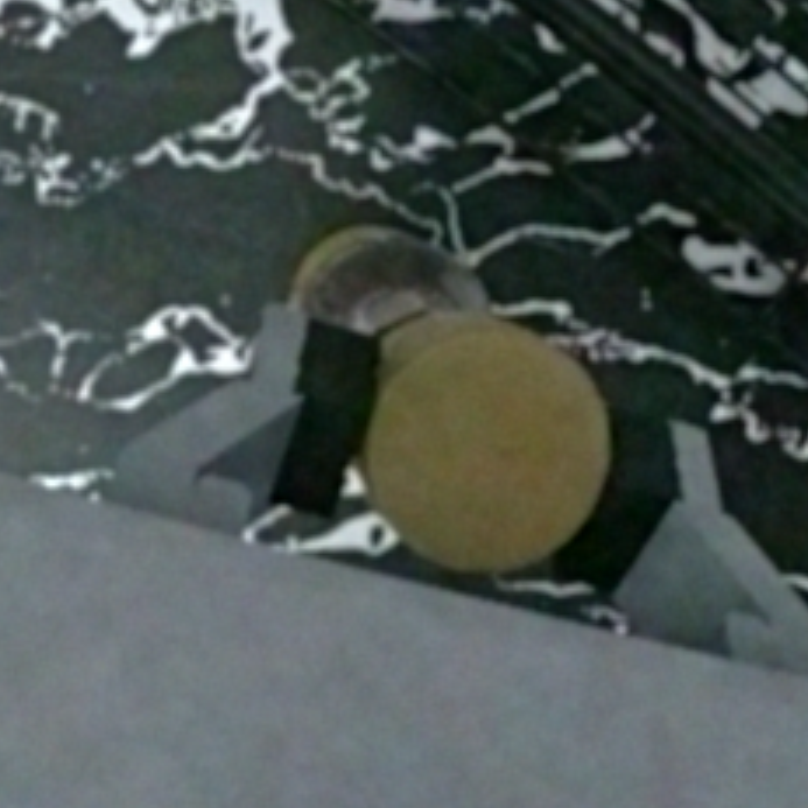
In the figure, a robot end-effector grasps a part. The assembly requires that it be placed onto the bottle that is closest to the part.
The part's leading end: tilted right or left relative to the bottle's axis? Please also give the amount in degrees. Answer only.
left, 3°

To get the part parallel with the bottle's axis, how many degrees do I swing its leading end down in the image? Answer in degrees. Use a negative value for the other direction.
-2

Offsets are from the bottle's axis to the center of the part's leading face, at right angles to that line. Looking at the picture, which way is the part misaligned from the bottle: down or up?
Down

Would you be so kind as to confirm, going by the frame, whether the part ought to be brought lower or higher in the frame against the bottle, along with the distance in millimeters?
Higher, 2 mm
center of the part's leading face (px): (452, 420)
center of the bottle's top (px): (421, 377)
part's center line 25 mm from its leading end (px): (489, 451)
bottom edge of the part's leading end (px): (452, 527)
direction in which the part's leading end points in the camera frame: [-0.17, -0.15, 0.97]

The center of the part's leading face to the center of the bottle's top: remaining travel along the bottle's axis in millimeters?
Can't tell exactly when looking along the axis: roughly 23 to 44 mm. A look from the side would help.
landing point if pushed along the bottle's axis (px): (432, 392)
